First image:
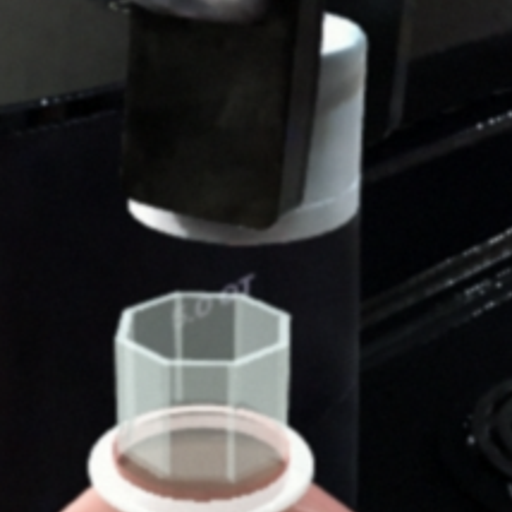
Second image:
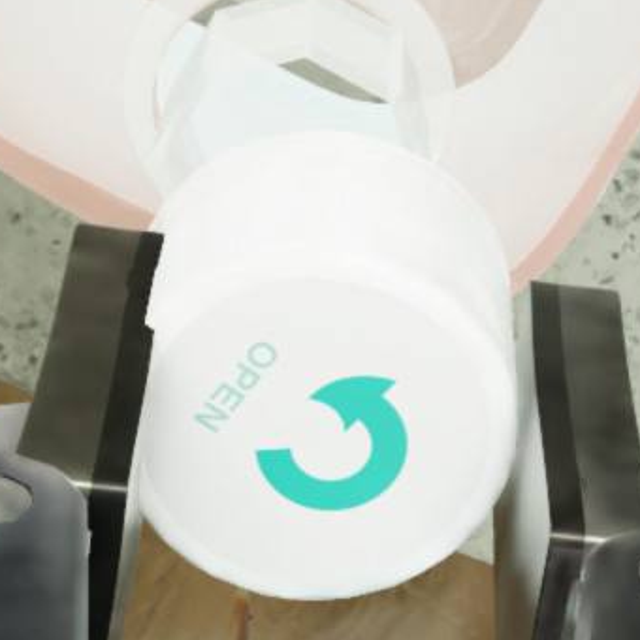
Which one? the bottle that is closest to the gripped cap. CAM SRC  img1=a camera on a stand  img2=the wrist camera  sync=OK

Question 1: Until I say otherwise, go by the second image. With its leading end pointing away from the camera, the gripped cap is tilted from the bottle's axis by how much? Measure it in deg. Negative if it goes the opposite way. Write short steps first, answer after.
If it were straight, the gripped cap would be seen about 25° from end-on
It's seen about 25° from end-on
Its tail end leans 25 - 25 = 0°
Final answer: 0

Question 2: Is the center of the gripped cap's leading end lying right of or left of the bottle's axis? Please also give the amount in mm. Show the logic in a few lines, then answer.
Leading end at (323, 298), bottle at (292, 176)
Gap along the axis ≈ 17.3 mm
Pushed straight on, it lands at (330, 218)
Its miss has a component of 41.8 px right
Scale that way ≈ 11.18 px/mm
Offset = 41.8 / 11.18 = 3.7 mm
Final answer: 3.7 mm right

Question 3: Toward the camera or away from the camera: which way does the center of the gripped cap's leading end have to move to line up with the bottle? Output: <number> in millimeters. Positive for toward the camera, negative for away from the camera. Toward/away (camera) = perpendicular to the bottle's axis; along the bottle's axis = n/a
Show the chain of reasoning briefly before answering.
The second image: leading end at (323, 298), bottle at (292, 176)
The first image: leading end at (242, 202), bottle at (204, 326)
Let g be the gap along the axis, d the offset away from the second image's camera, and s the offset to the right in the second image
s ≈ 3.7 mm
In the second image it looks 9.7 mm out along the axis: 0.37 g + 0.93 d - 0.02 s = 9.7
In the first image it looks 16.5 mm out along the axis: 0.91 g - 0.18 d + 0.38 s = 16.5
Solving: g = 17.3 mm, d = 3.6 mm
Final answer: 3.6

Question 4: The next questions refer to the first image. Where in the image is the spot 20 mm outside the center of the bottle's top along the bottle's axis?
(205, 188)

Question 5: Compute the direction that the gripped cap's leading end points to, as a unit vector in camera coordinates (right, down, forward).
[0.02, 0.90, 0.44]

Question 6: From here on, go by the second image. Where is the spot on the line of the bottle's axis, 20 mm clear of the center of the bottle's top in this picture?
(281, 265)

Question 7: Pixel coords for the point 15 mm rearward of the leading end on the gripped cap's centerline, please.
(317, 382)

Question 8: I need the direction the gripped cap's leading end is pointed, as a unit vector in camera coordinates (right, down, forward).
[-0.06, -0.36, 0.93]

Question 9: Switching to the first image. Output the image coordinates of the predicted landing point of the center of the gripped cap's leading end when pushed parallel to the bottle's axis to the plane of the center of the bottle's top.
(240, 321)

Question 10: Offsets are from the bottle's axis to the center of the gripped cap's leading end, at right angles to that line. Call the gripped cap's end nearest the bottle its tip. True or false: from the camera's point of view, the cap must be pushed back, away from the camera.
False

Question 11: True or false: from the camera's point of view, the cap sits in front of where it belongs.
False
